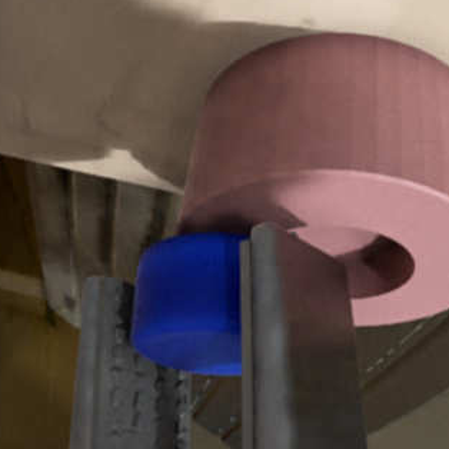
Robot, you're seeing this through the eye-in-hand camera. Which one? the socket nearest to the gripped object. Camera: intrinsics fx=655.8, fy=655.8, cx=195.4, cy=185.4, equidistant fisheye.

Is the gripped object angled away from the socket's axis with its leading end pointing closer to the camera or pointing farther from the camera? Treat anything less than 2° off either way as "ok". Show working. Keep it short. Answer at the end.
If it were straight, the gripped object would be seen about 65° from end-on
It's seen about 66° from end-on
Its rear end leans 66 - 65 = 1° farther from the camera, so its leading end points closer to the camera
Answer: ok

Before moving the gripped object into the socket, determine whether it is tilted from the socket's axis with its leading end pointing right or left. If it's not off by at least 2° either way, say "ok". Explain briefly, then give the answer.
Leading end at x=220, y=270
10 mm back along its center line: x=217, y=319
If it were straight, that would be at x=211, y=318
The difference has a component of 5.2 px right
At about 5.39 px/mm, that's 5.2 / 5.39 = 1.0 mm
Its rear end leans asin(1.0 / 10) = 6° that way, so its leading end points left
Answer: left

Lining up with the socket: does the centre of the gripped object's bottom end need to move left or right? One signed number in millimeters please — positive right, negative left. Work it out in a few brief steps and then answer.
Leading end at x=220, y=270, socket at x=334, y=266
Gap along the axis ≈ 5.5 mm
Pushed straight in, it lands at x=224, y=245
Its miss has a component of 112.4 px left
Scale that way ≈ 5.07 px/mm
Offset = 112.4 / 5.07 = 22.2 mm
Answer: 22.2

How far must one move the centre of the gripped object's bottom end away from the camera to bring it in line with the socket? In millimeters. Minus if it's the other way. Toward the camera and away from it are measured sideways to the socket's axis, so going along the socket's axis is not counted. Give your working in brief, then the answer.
Leading end at x=220, y=270, socket at x=334, y=266
Gap along the axis ≈ 5.5 mm
Pushed straight in, it lands at x=224, y=245
Its miss has a component of 8.1 px closer to the camera
Scale that way ≈ 2.33 px/mm
Offset = 8.1 / 2.33 = 3.5 mm
Answer: 3.5

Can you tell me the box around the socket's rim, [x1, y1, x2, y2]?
[255, 225, 415, 299]

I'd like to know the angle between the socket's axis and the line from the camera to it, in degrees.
63°

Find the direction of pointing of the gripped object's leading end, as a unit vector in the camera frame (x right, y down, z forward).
[0.07, -0.85, 0.52]

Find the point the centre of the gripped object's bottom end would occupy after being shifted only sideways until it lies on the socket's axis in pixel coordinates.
x=332, y=291
